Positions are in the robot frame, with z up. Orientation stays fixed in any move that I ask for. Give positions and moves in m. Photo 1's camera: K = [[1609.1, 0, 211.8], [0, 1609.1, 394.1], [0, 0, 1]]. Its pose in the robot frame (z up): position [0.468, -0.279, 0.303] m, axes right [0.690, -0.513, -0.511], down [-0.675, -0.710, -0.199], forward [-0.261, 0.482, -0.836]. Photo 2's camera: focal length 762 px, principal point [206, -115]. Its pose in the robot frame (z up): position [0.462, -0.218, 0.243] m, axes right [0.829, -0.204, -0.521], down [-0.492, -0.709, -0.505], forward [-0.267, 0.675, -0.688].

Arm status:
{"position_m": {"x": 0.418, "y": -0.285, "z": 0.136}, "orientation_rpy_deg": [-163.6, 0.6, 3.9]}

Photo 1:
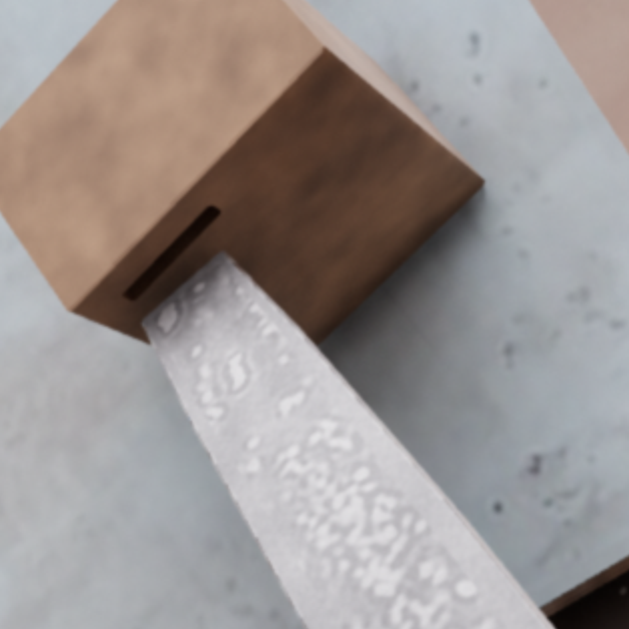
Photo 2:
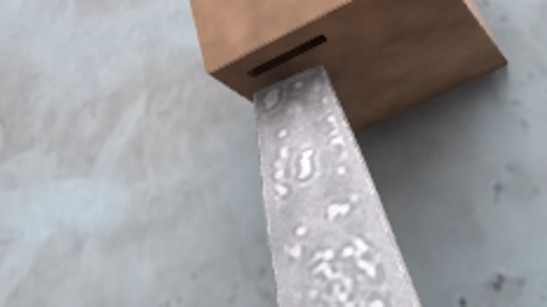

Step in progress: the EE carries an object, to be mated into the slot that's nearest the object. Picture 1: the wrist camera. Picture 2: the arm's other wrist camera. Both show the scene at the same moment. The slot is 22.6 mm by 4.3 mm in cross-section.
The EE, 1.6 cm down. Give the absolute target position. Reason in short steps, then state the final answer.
Now at {"x": 0.418, "y": -0.285, "z": 0.136}
Move by {"x": 0.000, "y": 0.000, "z": -0.016}
x: 0.418 + 0.000 = 0.418
y: -0.285 + 0.000 = -0.285
z: 0.136 - 0.016 = 0.120
Answer: {"x": 0.418, "y": -0.285, "z": 0.120}
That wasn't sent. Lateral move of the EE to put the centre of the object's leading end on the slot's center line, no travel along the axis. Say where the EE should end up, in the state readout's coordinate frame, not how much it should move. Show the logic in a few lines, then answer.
Now at {"x": 0.418, "y": -0.285, "z": 0.136}
Move by {"x": 0.004, "y": 0.000, "z": 0.006}
x: 0.418 + 0.004 = 0.422
y: -0.285 + 0.000 = -0.285
z: 0.136 + 0.006 = 0.142
Answer: {"x": 0.422, "y": -0.285, "z": 0.142}
